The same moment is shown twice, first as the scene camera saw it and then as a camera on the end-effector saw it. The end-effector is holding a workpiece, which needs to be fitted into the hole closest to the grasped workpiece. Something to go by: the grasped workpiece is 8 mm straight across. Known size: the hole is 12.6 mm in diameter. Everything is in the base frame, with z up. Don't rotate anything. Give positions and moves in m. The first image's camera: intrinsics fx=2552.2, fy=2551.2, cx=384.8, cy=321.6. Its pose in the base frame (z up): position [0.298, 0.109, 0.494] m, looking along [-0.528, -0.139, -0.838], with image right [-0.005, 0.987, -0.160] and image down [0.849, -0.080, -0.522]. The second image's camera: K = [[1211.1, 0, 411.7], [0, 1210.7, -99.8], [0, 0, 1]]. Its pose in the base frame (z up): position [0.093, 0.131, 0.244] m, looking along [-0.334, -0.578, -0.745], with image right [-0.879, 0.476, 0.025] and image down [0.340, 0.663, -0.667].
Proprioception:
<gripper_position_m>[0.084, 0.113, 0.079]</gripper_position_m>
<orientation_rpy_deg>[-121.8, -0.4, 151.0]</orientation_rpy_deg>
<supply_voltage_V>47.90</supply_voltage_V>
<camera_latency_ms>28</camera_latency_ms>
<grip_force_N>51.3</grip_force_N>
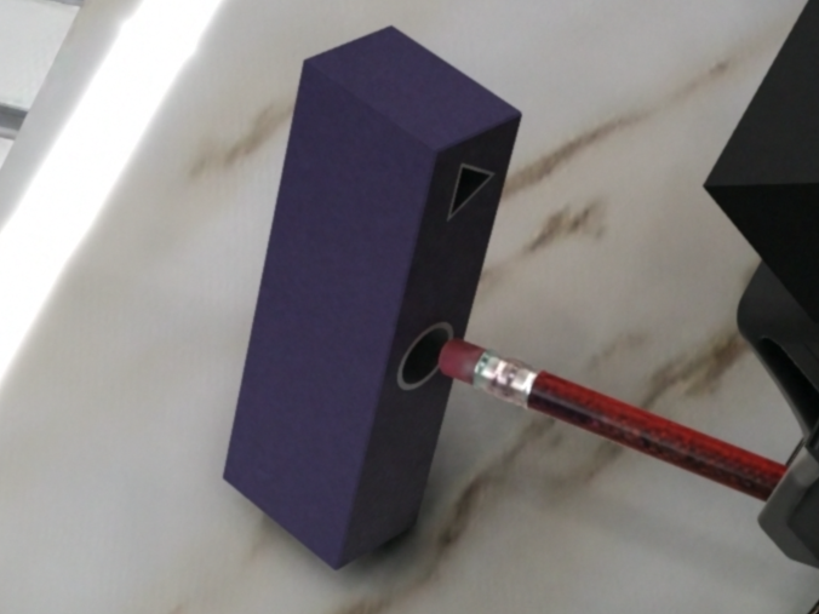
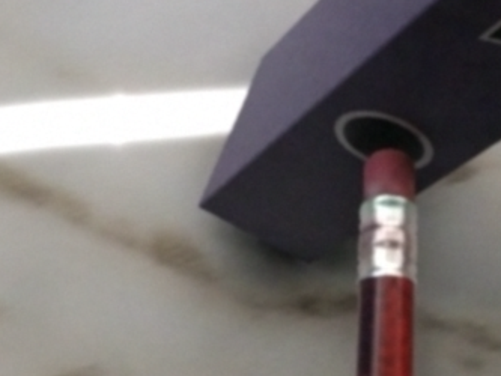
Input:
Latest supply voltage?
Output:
47.90 V
